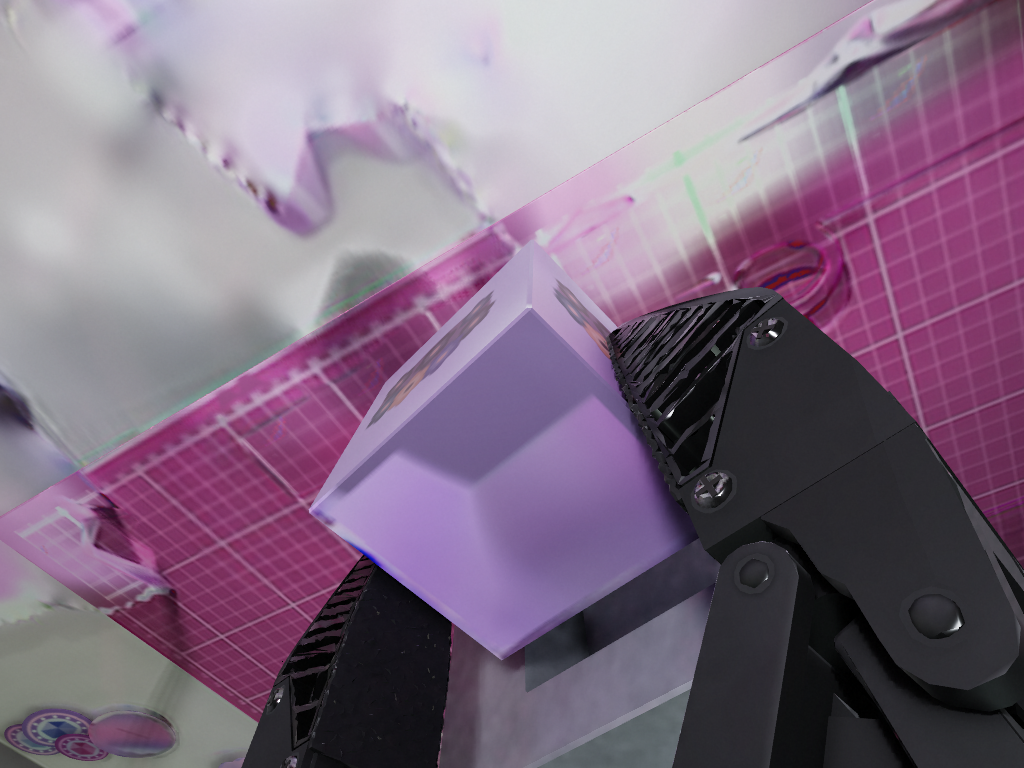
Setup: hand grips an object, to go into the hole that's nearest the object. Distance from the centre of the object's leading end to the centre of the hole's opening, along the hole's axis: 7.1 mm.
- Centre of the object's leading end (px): [596, 505]
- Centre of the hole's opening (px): [615, 517]
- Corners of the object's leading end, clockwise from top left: [514, 499], [669, 380], [739, 515], [504, 664]
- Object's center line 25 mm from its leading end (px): [534, 449]
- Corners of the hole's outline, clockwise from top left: [521, 503], [686, 379], [783, 542], [525, 693]
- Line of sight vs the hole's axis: 53°
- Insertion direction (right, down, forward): [0.71, 0.62, 0.34]
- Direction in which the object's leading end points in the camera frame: [0.70, 0.66, 0.28]
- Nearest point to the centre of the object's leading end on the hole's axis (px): [599, 504]
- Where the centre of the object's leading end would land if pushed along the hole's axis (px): [613, 519]

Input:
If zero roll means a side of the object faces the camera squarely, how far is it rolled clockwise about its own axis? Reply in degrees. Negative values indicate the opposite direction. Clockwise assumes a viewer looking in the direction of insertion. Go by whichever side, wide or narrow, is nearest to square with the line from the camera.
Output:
24

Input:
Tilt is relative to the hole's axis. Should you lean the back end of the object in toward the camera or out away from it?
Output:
toward

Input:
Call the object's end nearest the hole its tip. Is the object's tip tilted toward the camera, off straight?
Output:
Yes.

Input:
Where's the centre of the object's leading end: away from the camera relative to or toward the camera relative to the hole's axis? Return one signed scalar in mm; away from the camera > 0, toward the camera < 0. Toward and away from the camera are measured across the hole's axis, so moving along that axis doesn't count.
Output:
0

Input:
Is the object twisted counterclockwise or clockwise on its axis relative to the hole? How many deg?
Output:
1° counterclockwise
